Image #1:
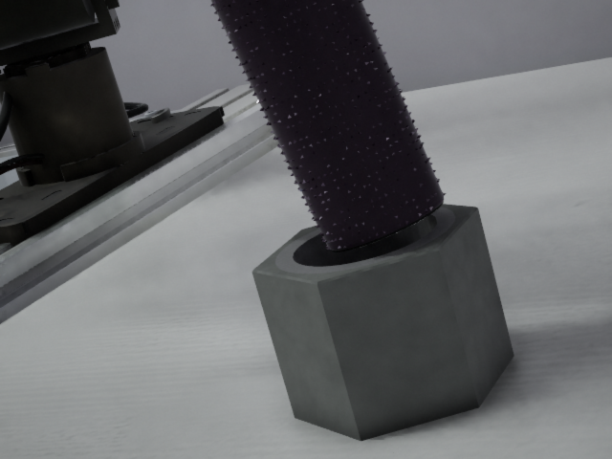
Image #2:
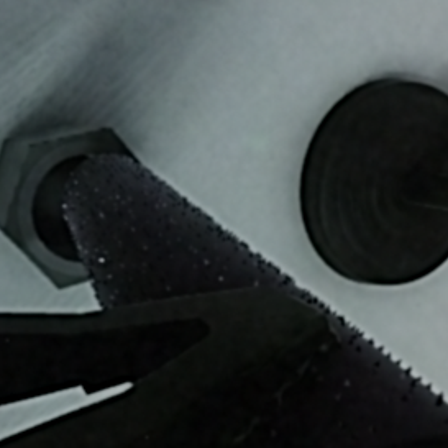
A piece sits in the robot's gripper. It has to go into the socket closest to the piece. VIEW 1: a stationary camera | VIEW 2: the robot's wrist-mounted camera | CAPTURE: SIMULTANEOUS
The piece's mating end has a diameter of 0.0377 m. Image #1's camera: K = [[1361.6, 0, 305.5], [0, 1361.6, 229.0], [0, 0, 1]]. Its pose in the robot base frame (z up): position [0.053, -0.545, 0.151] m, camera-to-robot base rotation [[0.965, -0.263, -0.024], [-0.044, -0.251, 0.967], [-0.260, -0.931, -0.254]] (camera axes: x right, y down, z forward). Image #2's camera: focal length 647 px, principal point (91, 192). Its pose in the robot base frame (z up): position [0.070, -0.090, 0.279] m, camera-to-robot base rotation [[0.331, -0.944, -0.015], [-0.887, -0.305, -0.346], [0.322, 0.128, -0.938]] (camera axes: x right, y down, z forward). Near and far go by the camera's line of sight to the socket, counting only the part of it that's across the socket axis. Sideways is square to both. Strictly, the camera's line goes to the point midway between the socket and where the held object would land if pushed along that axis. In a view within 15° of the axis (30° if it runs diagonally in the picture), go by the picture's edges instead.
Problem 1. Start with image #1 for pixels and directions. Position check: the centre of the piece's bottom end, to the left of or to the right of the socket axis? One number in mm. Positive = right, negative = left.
7.1
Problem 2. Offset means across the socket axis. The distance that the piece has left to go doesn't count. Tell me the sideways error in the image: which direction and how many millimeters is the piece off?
Right, 7.1 mm
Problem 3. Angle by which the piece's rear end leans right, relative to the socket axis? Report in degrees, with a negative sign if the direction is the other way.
-9
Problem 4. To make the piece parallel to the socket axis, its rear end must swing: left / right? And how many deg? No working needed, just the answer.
right, 9 deg
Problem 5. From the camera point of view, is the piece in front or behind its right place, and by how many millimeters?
In front, 5.9 mm
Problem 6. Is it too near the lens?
Yes
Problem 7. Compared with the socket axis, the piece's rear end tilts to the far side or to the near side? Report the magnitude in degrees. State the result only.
far side, 6 deg
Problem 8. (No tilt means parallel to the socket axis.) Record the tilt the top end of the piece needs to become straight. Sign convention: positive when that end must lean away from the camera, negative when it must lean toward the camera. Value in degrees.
-6°
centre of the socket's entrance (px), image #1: (364, 238)
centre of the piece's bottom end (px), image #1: (387, 226)
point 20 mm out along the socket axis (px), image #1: (346, 171)
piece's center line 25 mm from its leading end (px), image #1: (351, 144)
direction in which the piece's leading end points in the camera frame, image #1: [0.41, 0.90, 0.14]
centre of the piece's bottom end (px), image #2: (107, 197)
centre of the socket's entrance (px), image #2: (85, 208)
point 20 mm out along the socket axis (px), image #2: (102, 217)
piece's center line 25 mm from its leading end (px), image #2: (121, 215)
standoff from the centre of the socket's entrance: 3.3 mm
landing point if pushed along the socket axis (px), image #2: (105, 196)
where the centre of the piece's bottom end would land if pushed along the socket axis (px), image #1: (390, 237)
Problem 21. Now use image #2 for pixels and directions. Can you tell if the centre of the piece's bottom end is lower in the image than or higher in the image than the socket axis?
higher
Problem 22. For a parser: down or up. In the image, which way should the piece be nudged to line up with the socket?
down
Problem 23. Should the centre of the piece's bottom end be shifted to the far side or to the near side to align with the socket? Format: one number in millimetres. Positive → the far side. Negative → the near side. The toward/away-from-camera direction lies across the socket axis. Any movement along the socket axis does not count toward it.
-5.5
